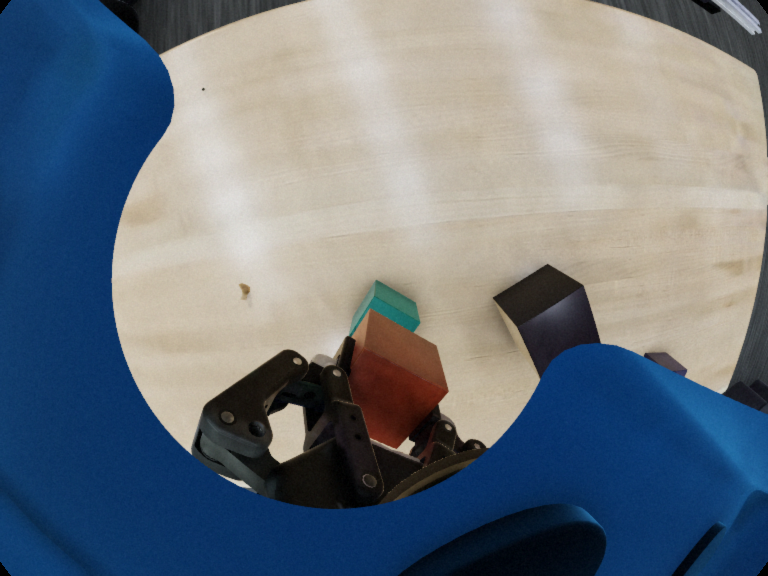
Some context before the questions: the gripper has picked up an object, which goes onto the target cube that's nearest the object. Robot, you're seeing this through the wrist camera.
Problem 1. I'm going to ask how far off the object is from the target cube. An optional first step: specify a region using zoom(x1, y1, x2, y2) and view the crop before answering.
zoom(270, 250, 480, 460)
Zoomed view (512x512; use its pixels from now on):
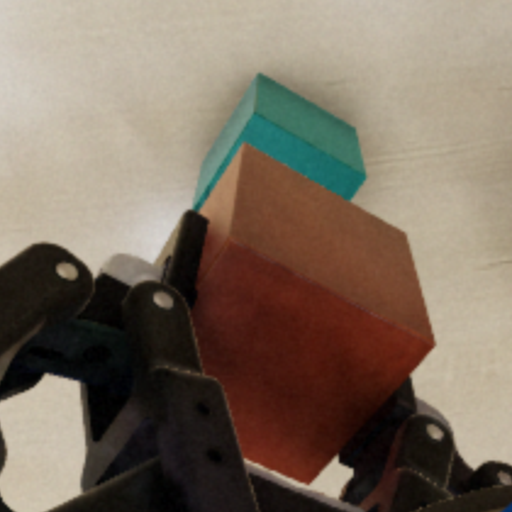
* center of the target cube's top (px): (277, 197)
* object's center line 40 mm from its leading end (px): (273, 350)
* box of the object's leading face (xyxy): [151, 140, 407, 362]
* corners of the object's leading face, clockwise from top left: (244, 140), (407, 232), (305, 362), (151, 284)
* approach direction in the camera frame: [0.01, -0.32, 0.95]
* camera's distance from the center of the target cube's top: 26.9 cm
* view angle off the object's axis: 31°
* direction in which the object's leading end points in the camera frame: [0.02, -0.32, 0.95]
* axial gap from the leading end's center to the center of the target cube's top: 59 mm
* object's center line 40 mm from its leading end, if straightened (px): (274, 351)
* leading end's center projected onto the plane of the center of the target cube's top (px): (279, 169)

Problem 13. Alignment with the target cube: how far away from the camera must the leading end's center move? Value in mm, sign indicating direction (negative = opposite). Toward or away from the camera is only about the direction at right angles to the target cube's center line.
10

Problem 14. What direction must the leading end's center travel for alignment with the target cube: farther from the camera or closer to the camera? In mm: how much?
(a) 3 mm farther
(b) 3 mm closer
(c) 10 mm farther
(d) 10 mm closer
c

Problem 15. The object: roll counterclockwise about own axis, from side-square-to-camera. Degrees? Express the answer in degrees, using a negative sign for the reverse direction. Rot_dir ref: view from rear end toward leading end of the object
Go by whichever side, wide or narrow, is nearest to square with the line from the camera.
-29

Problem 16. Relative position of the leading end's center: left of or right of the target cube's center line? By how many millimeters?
0 mm
